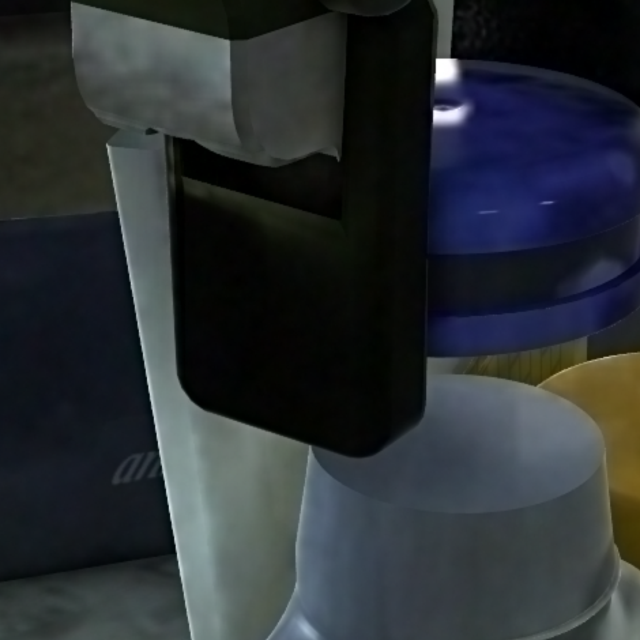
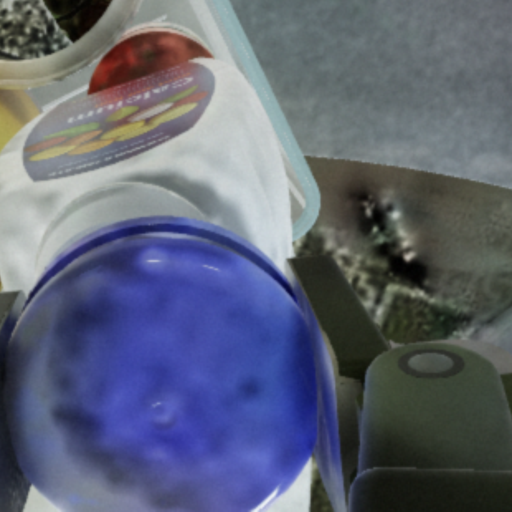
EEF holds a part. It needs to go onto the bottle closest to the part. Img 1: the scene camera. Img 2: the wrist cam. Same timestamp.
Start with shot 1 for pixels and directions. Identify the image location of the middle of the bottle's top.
(457,436)

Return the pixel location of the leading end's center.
(441,269)

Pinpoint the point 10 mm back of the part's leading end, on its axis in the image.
(442,166)

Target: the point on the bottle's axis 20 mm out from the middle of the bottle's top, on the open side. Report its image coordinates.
(461,255)

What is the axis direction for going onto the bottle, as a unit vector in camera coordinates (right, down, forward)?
[-0.02, 0.86, 0.51]

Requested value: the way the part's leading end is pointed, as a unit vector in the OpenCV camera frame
[-0.01, 0.87, 0.49]

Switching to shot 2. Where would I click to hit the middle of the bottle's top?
(129,311)

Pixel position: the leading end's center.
(162,356)

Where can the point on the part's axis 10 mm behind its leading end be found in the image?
(162,392)

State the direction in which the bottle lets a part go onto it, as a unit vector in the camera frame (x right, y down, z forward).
[0.00, -0.23, 0.97]

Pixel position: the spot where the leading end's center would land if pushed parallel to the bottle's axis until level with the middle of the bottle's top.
(161,300)

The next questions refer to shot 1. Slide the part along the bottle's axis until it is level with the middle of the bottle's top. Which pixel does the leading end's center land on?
(439,461)

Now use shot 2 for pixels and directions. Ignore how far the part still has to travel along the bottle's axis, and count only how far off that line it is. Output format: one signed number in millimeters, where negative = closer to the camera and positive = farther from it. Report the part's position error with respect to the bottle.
-2.1

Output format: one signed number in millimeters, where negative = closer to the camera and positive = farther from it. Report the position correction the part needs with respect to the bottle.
2.1

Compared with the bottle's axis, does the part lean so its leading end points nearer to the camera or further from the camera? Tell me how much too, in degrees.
1° nearer

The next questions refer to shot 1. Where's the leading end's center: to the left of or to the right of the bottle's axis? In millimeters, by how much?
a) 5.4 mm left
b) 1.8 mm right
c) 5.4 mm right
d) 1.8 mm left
d

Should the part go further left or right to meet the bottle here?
right
